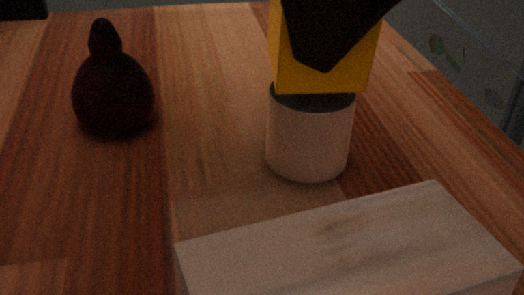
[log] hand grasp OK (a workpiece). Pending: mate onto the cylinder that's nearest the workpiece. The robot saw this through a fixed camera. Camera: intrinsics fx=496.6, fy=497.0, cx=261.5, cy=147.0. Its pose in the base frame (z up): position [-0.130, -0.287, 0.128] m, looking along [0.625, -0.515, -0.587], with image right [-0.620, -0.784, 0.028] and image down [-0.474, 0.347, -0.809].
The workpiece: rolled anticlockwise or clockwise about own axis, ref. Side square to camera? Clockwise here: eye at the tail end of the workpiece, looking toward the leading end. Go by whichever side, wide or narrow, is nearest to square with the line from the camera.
anticlockwise
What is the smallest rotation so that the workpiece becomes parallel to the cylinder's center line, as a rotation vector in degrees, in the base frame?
[5, 7, 0]
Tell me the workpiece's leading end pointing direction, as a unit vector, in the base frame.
[0.13, -0.08, -0.99]
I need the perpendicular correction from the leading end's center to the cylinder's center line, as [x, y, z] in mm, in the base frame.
[-1.8, 1.4, 0.0]
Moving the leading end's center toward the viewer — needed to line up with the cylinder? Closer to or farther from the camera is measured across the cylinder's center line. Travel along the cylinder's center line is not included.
yes
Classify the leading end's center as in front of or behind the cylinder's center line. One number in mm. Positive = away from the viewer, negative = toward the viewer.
2.3
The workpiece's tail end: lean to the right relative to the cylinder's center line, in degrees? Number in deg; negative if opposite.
2
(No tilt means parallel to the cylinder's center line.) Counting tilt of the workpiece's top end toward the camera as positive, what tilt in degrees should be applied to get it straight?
-9°
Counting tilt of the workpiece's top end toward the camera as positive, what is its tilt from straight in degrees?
9°
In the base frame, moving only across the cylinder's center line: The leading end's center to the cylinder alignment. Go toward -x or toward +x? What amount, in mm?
1.8 mm -x
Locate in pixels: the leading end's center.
[313, 68]
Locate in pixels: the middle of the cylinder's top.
[312, 90]
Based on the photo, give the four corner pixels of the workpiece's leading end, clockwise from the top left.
[266, 45], [347, 44], [366, 93], [275, 95]
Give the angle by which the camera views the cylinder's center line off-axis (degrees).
61
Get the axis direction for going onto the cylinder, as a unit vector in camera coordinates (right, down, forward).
[-0.03, 0.81, 0.59]
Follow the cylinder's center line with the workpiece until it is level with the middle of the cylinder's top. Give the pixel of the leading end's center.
[312, 86]
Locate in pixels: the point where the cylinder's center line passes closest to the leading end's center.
[314, 71]
